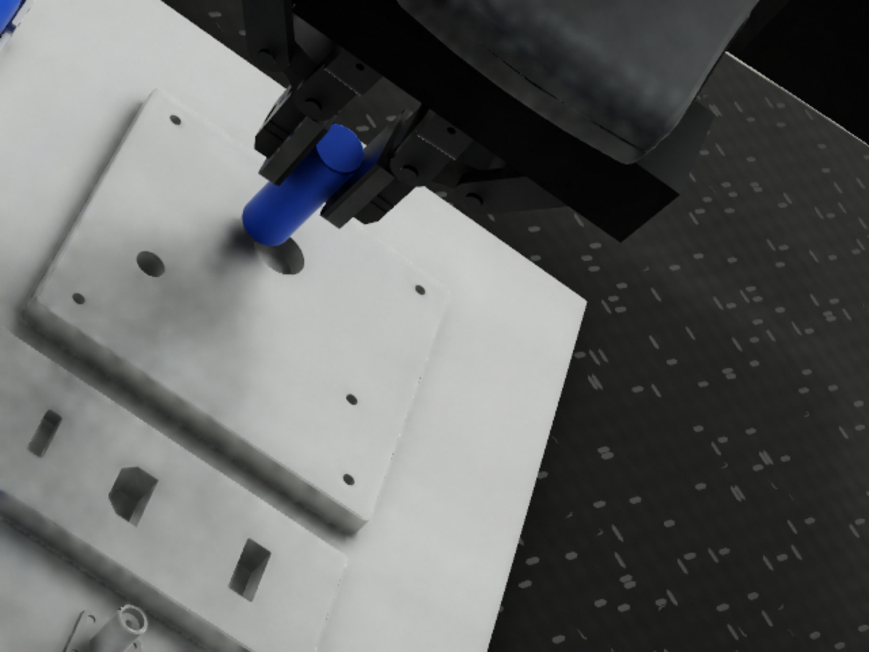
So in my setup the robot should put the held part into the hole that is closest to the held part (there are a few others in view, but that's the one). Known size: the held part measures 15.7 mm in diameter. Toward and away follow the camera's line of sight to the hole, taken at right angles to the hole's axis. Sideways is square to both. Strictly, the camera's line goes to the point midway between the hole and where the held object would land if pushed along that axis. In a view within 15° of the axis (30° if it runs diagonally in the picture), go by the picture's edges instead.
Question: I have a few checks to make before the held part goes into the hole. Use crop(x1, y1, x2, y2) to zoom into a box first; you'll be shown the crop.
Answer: crop(160, 50, 420, 310)
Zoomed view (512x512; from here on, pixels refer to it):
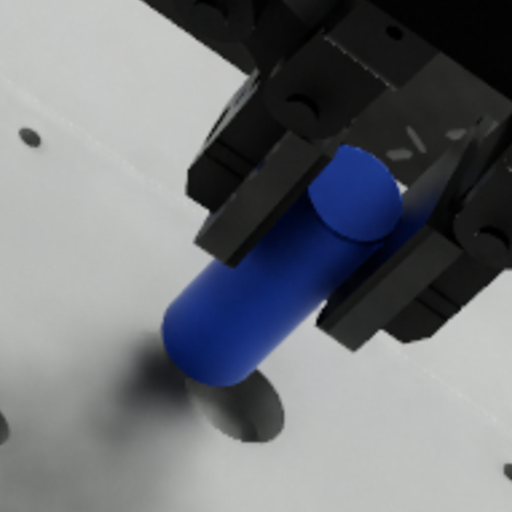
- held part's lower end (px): (208,339)
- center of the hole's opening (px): (235,396)
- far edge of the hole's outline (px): (257,369)
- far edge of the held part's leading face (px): (237,308)
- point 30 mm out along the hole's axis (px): (341,273)
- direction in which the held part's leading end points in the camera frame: [-0.47, 0.39, 0.79]
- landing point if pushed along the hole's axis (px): (189,362)
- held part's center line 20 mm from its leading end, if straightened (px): (279,257)
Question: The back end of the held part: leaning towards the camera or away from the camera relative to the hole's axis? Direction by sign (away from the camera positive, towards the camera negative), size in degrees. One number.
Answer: -16.0
